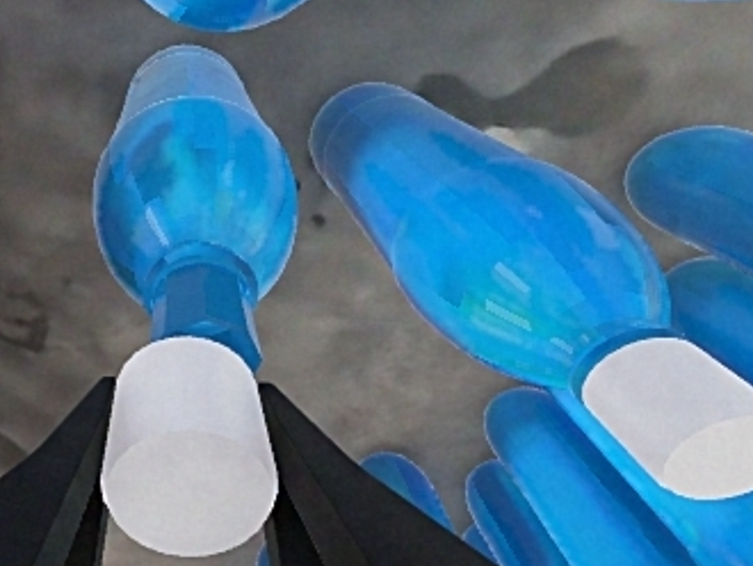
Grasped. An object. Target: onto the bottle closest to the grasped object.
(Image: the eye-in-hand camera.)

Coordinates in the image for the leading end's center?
x=185, y=397
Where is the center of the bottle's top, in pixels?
x=205, y=360
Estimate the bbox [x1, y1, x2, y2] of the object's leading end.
[114, 336, 257, 453]
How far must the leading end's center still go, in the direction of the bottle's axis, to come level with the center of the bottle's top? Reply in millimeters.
8 mm
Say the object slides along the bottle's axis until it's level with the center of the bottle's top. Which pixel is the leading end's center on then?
x=185, y=371
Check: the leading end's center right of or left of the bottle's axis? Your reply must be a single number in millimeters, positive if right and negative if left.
-5
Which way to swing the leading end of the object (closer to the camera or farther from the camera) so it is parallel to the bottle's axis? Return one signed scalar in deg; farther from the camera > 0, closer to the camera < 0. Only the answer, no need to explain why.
-6
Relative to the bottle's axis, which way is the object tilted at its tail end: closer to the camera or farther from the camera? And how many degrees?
6° closer
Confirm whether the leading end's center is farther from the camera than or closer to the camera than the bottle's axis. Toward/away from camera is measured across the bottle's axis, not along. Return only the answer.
Farther
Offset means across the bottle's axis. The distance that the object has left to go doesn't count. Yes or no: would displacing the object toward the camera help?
Yes
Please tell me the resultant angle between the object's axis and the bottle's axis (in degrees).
6
